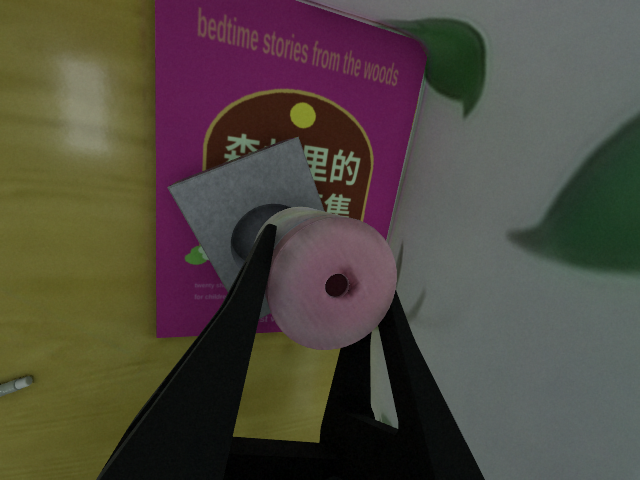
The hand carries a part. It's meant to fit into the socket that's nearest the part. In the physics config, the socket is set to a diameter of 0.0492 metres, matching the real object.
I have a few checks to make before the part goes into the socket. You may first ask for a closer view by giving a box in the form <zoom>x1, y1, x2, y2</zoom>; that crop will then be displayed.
<zoom>200, 180, 390, 370</zoom>
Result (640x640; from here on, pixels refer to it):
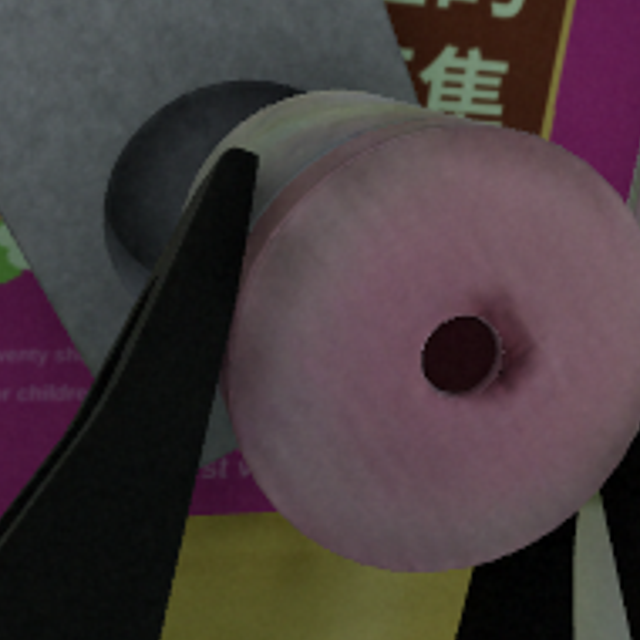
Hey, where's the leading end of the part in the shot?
[335, 245]
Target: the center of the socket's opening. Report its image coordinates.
[247, 216]
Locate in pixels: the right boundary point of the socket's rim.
[378, 203]
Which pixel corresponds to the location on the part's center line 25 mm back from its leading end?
[379, 284]
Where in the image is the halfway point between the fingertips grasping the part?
[421, 229]
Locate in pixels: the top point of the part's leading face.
[326, 90]
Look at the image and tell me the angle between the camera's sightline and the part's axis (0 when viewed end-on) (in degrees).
18
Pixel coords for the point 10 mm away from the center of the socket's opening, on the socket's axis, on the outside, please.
[257, 234]
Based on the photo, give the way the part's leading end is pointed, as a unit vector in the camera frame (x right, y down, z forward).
[-0.30, -0.16, 0.94]
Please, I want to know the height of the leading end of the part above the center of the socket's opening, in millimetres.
25
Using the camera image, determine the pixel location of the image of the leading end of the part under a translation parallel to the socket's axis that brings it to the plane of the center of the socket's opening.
[300, 199]
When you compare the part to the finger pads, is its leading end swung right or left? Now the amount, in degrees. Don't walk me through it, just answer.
0°
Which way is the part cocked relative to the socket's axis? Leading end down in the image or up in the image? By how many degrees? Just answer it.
7° down
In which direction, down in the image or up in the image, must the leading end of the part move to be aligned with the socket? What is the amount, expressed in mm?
2 mm down
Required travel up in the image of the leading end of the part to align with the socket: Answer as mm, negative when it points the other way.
-2
